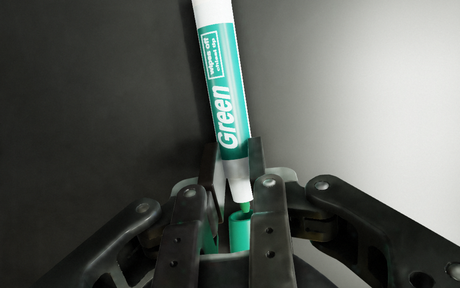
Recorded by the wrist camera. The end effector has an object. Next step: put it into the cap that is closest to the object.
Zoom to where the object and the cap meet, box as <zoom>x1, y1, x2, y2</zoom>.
<zoom>200, 130, 300, 230</zoom>
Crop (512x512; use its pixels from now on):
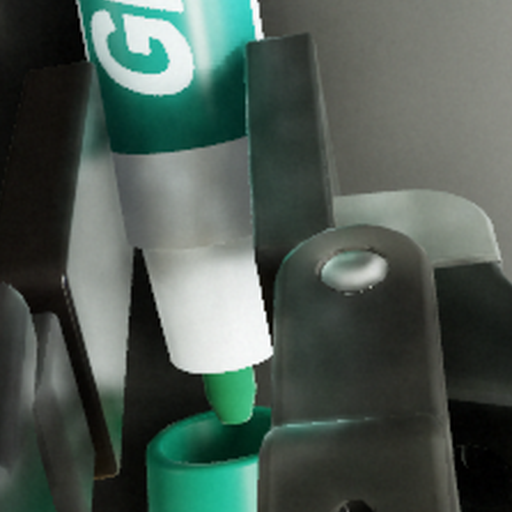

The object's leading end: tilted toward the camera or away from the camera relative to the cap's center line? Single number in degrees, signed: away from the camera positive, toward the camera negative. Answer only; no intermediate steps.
-1

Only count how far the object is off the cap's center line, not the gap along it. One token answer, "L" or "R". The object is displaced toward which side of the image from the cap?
R

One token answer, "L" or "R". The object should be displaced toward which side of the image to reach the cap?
L

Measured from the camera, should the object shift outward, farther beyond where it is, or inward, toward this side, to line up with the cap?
Outward

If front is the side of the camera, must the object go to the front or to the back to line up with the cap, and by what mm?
To the back, 1.7 mm.
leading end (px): [235, 420]
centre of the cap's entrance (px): [221, 436]
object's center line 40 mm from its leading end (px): [173, 40]
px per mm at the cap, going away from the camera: 3.7
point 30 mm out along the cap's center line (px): [175, 159]
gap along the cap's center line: 2.3 mm
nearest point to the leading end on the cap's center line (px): [218, 416]
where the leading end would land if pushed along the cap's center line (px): [239, 440]
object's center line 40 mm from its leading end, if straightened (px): [173, 41]
